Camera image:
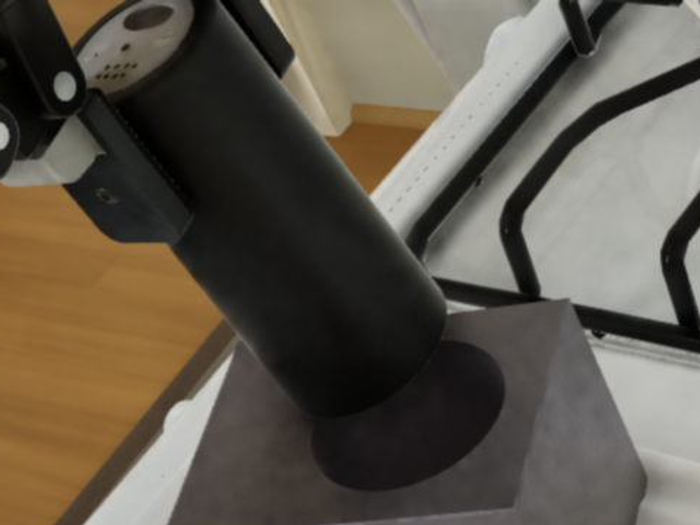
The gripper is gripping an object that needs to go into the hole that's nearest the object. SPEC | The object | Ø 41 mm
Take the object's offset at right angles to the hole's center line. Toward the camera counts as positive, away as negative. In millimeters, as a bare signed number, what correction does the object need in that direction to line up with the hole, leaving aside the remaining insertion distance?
22

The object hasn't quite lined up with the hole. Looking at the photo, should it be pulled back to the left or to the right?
It should be pulled back to the right.

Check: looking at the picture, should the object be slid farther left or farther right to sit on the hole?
Farther right

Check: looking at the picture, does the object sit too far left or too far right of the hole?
Too far left

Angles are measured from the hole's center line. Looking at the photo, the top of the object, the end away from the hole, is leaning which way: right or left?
left
